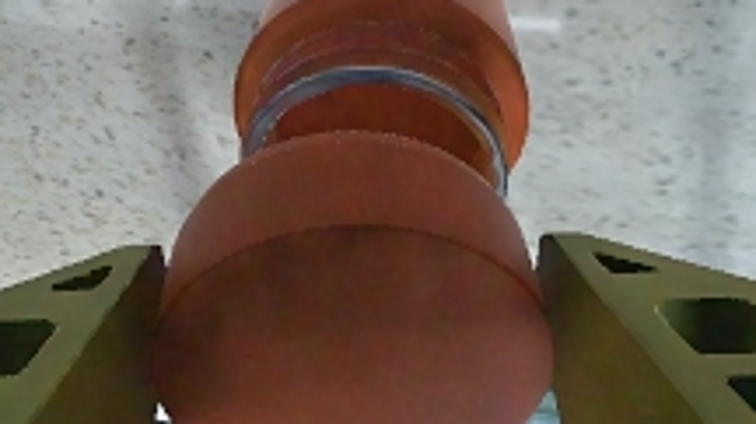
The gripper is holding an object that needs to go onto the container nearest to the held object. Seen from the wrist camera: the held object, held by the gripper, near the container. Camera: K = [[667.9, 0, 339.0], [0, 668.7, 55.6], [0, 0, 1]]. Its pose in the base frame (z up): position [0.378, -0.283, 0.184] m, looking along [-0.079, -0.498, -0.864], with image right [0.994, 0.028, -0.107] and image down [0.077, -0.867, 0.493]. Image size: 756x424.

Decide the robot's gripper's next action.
Tilt the object's back end 7° left and 2° to the far side, pivoting on its leading end. Shift the object 2.0 mm right and 8.5 mm to the near side. Then slide it straight on.

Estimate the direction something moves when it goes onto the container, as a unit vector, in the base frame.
[0.00, 0.00, -1.00]

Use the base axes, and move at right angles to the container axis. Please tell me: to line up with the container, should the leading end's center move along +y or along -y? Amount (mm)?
8.5 mm +y

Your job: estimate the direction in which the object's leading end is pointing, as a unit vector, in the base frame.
[-0.12, -0.03, -0.99]

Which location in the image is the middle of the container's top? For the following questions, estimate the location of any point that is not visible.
(371, 186)

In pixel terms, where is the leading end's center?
(348, 269)

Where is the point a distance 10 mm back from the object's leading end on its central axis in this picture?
(351, 325)

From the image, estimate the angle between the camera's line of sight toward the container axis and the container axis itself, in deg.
41

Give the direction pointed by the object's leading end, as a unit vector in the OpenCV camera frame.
[-0.02, -0.47, 0.88]

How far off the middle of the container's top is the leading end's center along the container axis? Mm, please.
9.2 mm

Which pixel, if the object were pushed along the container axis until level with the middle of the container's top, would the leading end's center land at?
(354, 225)
